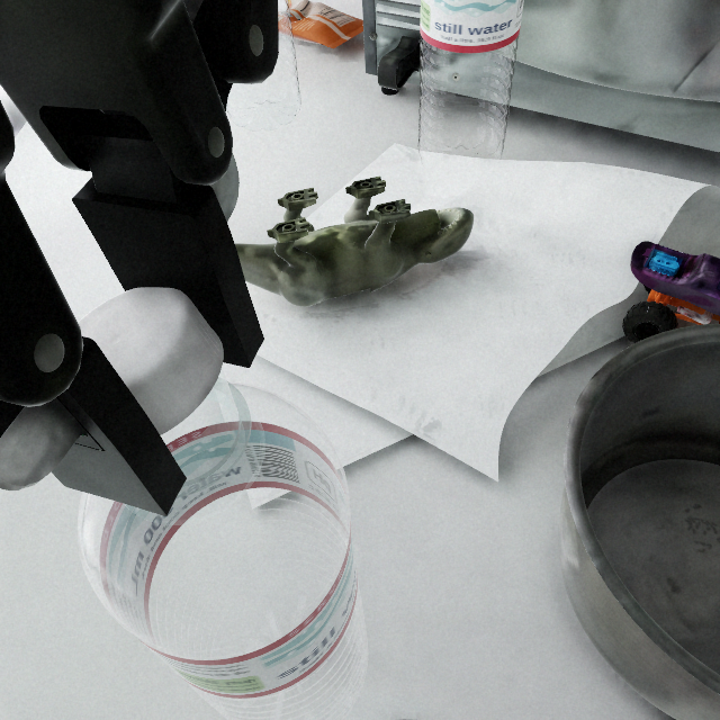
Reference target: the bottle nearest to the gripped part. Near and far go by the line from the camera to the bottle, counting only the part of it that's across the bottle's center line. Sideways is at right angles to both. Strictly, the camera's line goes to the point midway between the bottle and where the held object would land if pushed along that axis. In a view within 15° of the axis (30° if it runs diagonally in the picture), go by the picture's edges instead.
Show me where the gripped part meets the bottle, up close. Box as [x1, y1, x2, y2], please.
[20, 280, 340, 600]
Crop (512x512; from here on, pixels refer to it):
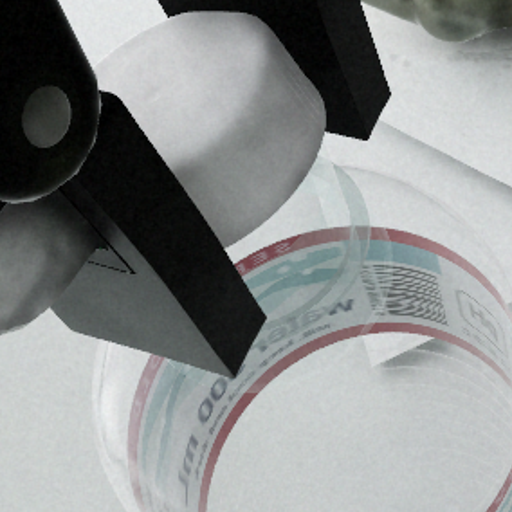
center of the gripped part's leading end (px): x=212, y=161
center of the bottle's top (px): x=252, y=238
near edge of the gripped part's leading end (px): x=244, y=237
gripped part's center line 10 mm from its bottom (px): x=158, y=101
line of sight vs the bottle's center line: 37 deg
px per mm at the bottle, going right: 8.6
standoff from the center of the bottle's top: 16 mm
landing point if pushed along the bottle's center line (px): x=251, y=237
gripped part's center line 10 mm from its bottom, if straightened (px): x=182, y=103
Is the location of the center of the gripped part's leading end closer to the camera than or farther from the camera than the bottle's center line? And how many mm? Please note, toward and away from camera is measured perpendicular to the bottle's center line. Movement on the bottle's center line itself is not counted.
0 mm
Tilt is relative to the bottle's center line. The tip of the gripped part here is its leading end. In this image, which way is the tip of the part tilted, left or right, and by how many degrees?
Right, 11 degrees
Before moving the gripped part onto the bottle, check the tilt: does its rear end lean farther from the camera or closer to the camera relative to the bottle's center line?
farther
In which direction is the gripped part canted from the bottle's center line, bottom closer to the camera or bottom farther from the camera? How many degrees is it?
12 deg closer
